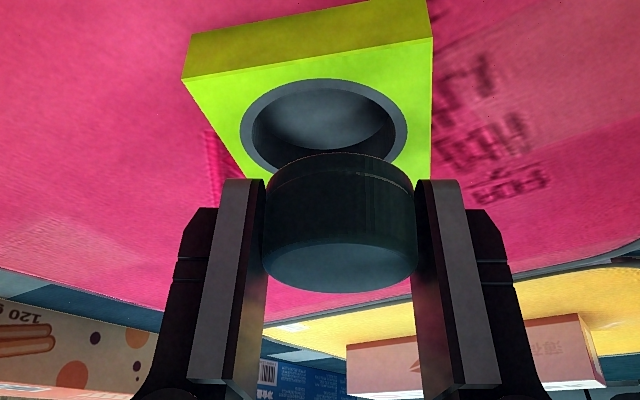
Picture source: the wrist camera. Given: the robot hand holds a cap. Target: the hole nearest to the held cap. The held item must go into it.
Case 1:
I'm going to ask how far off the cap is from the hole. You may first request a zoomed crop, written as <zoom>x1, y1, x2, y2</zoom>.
<zoom>220, 0, 570, 350</zoom>
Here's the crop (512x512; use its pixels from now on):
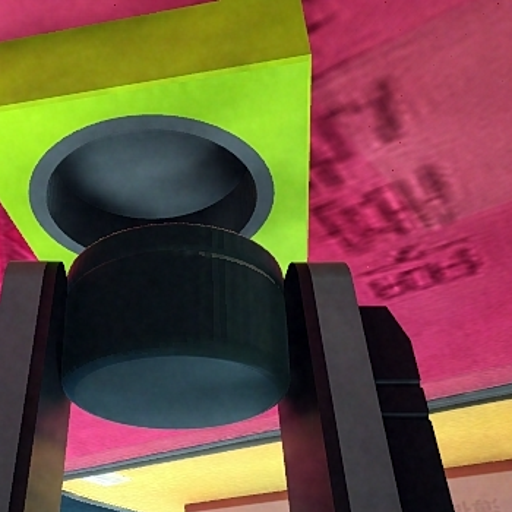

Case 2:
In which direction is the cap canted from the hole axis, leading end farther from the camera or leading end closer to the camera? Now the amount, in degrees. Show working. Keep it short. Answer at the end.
If it were straight, the cap would be seen about 59° from end-on
It's seen about 59° from end-on
Its back end leans 59 - 59 = 0°
=> 0°

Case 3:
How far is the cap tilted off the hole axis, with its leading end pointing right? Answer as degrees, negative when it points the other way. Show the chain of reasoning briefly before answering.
Leading end at (174,285)
10 mm back along its center line: (174,346)
If it were straight, that would be at (175,346)
The difference has a component of 0.8 px left
At about 7.12 px/mm, that's 0.8 / 7.12 = 0.1 mm
Its back end leans asin(0.1 / 10) = 1° that way, so its leading end points right
=> 1

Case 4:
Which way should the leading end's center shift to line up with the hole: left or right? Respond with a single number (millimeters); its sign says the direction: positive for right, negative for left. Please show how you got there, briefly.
Leading end at (174,285), hole at (151,205)
Gap along the axis ≈ 18.5 mm
Pushed straight in, it lands at (172,188)
Its miss has a component of 21.2 px right
Scale that way ≈ 5.99 px/mm
Offset = 21.2 / 5.99 = 3.5 mm
=> -3.5

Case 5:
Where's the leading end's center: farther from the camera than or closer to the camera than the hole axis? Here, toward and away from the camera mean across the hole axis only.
Closer

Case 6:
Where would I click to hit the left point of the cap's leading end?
(67,285)
